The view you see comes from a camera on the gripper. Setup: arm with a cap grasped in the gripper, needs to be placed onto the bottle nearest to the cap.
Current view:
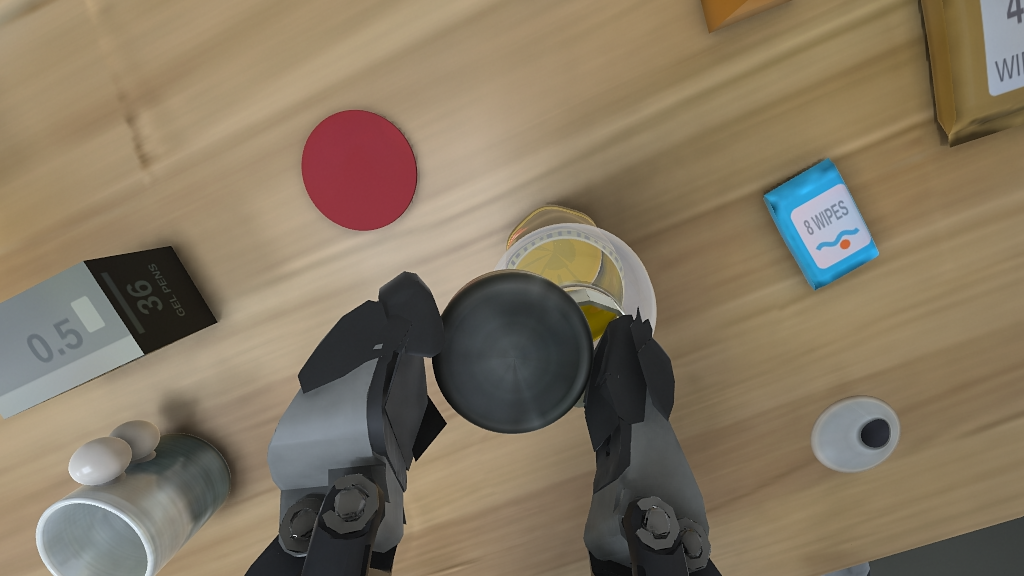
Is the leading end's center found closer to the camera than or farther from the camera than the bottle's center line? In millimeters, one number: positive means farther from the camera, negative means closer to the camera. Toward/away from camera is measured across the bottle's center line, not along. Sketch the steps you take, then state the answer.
Leading end at [510, 341], bottle at [583, 355]
Gap along the axis ≈ 10.7 mm
Pushed straight on, it lands at [512, 329]
Its miss has a component of 31.5 px closer to the camera
Scale that way ≈ 3.05 px/mm
Offset = 31.5 / 3.05 = 10.3 mm
Answer: -10.3
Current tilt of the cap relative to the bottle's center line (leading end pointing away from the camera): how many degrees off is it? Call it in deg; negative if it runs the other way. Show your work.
Leading end at [510, 341]
10 mm back along its center line: [512, 349]
If it were straight, that would be at [508, 354]
The difference has a component of 4.7 px closer to the camera
At about 3.57 px/mm, that's 4.7 / 3.57 = 1.3 mm
Its back end leans asin(1.3 / 10) = 7° that way, so its leading end points farther from the camera
Answer: +7
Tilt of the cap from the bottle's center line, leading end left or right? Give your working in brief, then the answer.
Leading end at [510, 341]
10 mm back along its center line: [512, 349]
If it were straight, that would be at [508, 354]
The difference has a component of 4.2 px right
At about 3.77 px/mm, that's 4.2 / 3.77 = 1.1 mm
Its back end leans asin(1.1 / 10) = 6° that way, so its leading end points left
Answer: Left
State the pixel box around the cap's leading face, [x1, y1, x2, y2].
[437, 268, 582, 411]
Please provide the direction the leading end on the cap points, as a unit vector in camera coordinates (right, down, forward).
[-0.05, -0.09, 1.00]
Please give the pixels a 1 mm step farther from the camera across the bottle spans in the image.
3.0
